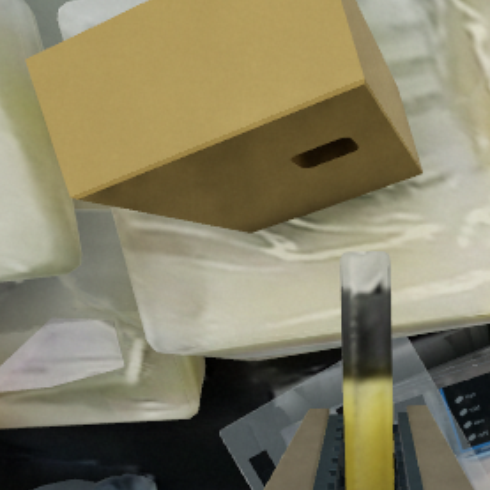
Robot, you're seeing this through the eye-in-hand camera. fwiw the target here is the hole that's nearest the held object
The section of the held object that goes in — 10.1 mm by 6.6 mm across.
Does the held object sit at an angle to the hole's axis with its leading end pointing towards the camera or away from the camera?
towards
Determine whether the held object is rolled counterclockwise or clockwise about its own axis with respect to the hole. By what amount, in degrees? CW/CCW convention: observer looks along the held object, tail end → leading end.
clockwise, 13.6°
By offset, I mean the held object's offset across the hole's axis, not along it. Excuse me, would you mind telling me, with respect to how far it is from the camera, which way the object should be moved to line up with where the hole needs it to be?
Farther from the camera
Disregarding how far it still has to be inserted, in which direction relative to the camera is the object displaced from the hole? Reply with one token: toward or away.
toward
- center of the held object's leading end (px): x=365, y=252
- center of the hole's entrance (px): x=325, y=153
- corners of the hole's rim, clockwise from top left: x=286, y=158, x=348, y=135, x=361, y=148, x=305, y=169
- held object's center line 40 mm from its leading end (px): x=369, y=447
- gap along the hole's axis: 21.8 mm
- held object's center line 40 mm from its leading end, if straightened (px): x=422, y=441
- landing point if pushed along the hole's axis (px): x=333, y=146
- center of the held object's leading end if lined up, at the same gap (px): x=356, y=256
